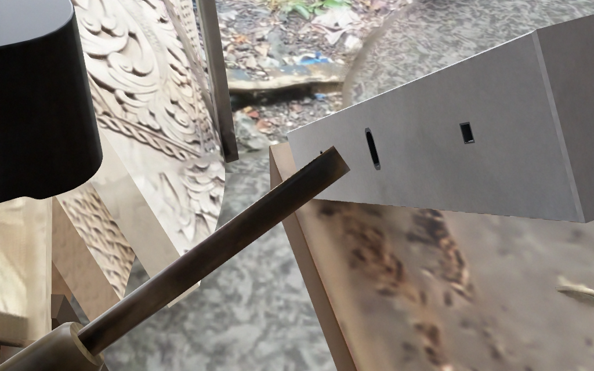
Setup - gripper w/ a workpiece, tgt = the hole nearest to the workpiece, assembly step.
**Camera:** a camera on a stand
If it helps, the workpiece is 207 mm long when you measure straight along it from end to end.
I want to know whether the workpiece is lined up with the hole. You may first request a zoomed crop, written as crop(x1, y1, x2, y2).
crop(210, 80, 400, 270)
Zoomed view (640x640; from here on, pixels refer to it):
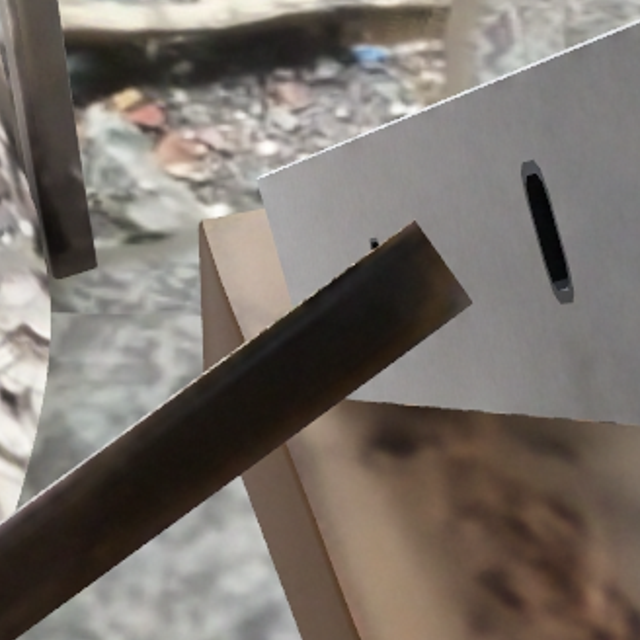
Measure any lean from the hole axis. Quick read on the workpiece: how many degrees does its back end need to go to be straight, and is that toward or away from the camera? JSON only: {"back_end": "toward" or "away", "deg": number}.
{"back_end": "toward", "deg": 9}
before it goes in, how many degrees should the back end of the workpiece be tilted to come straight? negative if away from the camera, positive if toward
+9°
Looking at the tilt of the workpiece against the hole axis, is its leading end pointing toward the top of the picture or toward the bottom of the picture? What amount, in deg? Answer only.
up, 20°
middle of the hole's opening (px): (547, 232)
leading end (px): (443, 261)
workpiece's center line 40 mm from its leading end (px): (68, 536)
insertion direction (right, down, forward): [0.94, -0.28, 0.20]
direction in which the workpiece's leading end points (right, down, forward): [0.81, -0.59, 0.05]
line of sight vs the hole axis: 71°
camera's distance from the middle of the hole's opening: 18.5 cm
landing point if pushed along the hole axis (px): (547, 231)
